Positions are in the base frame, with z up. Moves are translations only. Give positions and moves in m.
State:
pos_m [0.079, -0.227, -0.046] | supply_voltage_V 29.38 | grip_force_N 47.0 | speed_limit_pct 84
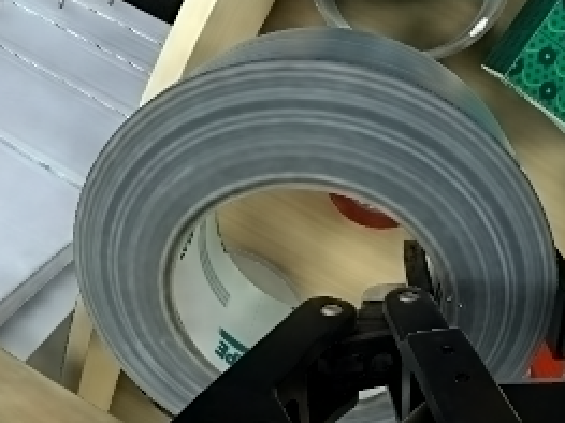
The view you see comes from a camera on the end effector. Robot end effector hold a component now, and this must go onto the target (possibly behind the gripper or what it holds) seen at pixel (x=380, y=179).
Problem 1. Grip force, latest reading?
47.0 N
